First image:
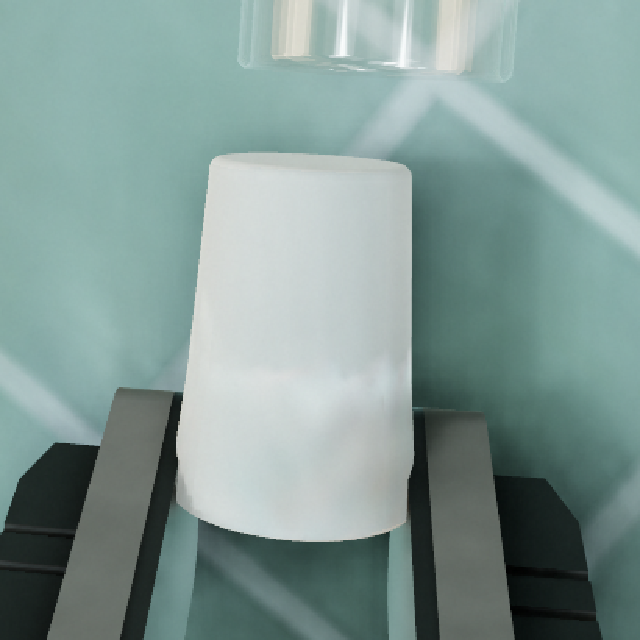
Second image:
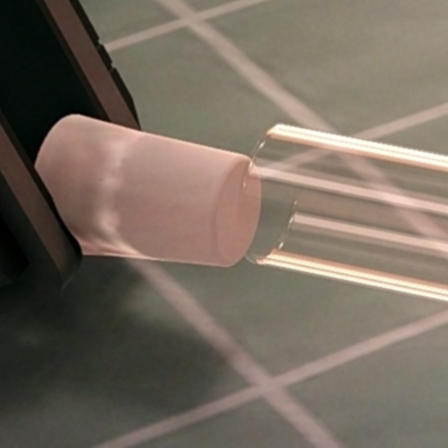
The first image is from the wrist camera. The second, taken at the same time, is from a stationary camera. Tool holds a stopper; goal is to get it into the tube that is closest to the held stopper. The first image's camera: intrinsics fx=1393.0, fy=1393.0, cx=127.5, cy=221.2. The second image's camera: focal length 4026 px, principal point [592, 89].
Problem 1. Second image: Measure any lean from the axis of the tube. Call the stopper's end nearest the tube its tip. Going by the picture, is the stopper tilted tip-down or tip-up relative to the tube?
tip-up
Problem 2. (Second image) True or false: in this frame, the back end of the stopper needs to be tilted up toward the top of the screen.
True
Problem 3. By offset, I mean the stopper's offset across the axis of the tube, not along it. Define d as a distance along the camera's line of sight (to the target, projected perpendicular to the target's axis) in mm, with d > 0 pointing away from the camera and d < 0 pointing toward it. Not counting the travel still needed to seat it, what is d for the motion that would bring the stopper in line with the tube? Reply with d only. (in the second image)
-7.6
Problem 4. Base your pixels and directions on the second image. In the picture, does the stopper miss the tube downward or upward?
It misses downward in the picture.
